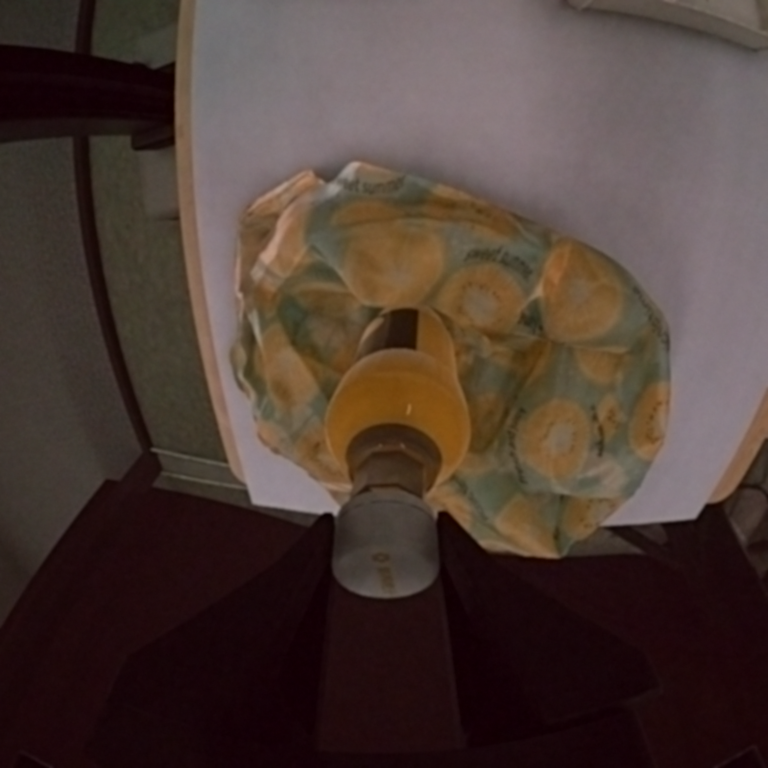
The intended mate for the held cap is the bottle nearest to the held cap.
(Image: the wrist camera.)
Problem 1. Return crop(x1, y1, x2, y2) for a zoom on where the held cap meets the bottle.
crop(290, 450, 450, 610)
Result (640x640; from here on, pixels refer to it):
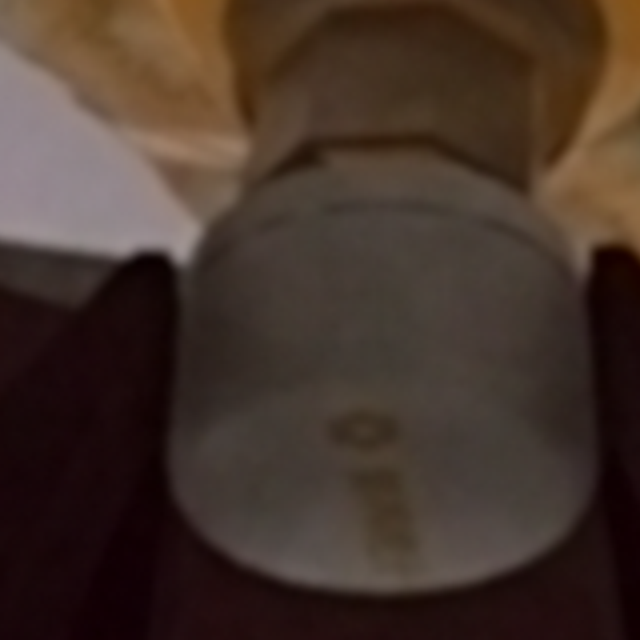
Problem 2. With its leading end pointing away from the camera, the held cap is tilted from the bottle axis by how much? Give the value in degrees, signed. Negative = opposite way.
-1
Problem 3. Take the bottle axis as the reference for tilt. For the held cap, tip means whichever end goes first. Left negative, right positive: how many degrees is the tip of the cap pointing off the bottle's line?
-5°
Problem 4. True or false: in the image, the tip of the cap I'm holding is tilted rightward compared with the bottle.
False
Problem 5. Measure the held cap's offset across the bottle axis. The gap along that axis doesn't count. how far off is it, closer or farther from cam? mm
closer, 1.7 mm
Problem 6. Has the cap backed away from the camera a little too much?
No
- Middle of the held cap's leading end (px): (384, 293)
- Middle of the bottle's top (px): (390, 238)
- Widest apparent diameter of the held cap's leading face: 401 px
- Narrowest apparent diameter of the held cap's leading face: 243 px
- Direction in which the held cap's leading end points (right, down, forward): [0.01, -0.52, 0.86]
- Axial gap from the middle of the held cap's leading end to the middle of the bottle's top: 7.3 mm
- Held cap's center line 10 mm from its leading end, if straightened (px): (370, 395)
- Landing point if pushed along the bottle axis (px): (392, 225)
